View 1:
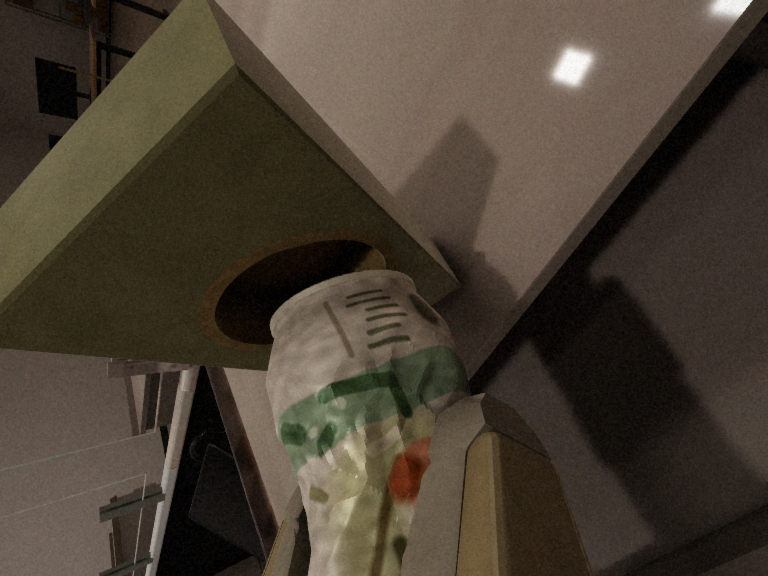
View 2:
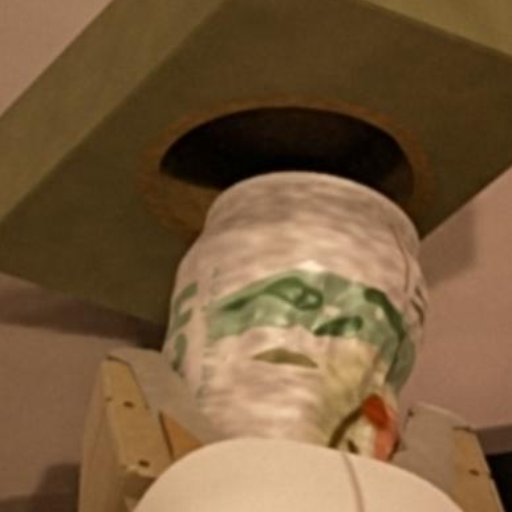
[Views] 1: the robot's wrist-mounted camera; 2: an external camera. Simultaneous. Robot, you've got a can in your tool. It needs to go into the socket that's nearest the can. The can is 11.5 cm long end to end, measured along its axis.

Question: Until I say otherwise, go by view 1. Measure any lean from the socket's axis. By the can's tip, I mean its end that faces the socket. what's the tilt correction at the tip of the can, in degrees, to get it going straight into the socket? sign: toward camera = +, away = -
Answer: -4°
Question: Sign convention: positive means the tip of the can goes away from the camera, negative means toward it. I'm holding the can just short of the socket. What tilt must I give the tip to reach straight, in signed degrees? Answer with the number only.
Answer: 4
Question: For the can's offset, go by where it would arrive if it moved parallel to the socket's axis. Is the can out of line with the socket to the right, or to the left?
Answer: right
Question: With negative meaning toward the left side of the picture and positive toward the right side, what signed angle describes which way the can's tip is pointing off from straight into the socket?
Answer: +6°
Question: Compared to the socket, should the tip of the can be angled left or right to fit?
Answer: Left.
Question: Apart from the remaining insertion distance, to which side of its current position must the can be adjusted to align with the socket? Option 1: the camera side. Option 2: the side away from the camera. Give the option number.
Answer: 2
